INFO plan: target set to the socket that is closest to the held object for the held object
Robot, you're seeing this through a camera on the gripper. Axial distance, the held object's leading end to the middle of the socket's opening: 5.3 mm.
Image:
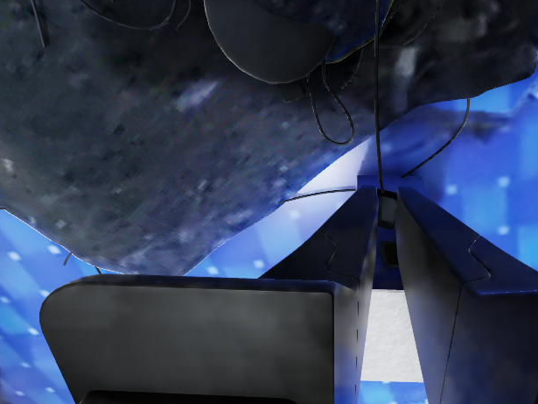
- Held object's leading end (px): (383, 225)
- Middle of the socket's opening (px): (407, 254)
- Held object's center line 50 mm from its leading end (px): (395, 49)
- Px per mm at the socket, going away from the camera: 2.3
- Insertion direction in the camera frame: [-0.01, 0.88, 0.48]
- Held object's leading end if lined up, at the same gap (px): (409, 239)
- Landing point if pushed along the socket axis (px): (382, 239)
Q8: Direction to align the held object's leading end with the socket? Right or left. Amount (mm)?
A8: Right, 8 mm
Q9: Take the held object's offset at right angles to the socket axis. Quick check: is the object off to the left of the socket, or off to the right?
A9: It's off to the left.
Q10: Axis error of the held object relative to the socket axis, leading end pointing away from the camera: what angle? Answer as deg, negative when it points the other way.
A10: -0.5
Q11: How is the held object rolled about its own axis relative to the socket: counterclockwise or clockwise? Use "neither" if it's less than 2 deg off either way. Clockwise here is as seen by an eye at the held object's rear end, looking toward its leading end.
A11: Clockwise
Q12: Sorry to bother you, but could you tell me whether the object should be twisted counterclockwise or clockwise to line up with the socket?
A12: Counterclockwise
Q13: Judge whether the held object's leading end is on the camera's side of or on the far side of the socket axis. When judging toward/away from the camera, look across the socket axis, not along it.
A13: Far side
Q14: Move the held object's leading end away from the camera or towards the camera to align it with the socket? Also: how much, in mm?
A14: Towards, 5 mm
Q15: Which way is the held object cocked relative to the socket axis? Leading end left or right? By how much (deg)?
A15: Right, 0.4 deg
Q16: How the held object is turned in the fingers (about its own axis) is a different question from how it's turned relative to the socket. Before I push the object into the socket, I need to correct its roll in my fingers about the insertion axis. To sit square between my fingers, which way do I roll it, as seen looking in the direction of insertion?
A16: Counterclockwise
